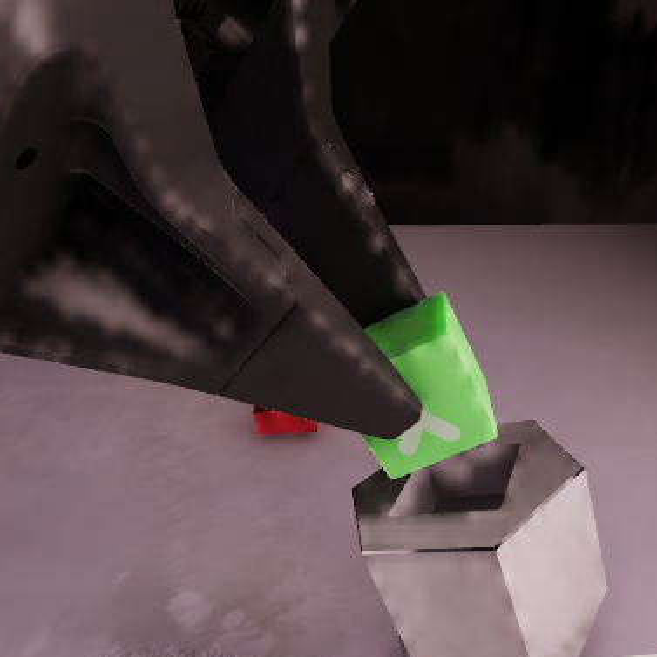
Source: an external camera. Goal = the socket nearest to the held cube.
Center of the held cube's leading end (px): (441, 429)
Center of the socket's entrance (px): (456, 478)
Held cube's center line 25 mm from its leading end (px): (394, 343)
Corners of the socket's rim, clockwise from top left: (422, 454), (521, 442), (500, 509), (386, 516)
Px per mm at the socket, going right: 3.8
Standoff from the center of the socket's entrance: 15 mm
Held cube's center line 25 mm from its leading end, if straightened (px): (410, 333)
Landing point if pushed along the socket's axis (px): (458, 478)

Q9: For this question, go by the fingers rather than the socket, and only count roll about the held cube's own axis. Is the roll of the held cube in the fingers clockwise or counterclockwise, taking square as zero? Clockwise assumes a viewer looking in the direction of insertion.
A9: Counterclockwise

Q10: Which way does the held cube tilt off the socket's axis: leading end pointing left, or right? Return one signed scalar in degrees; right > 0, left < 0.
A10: 9

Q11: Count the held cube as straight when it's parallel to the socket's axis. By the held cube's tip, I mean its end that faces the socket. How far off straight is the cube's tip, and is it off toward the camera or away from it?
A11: 5°, away from the camera

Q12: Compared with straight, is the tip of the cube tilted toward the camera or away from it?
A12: The tip is tilted 5° away from the camera.

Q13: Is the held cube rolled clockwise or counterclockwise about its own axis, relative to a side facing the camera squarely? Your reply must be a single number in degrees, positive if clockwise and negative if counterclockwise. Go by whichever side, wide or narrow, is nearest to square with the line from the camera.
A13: 13

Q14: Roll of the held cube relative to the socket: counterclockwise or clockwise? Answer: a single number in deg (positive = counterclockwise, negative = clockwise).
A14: 16

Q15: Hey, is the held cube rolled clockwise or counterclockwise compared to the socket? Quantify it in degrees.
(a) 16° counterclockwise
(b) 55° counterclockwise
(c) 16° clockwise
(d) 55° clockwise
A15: a
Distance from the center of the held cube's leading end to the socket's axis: 1 mm
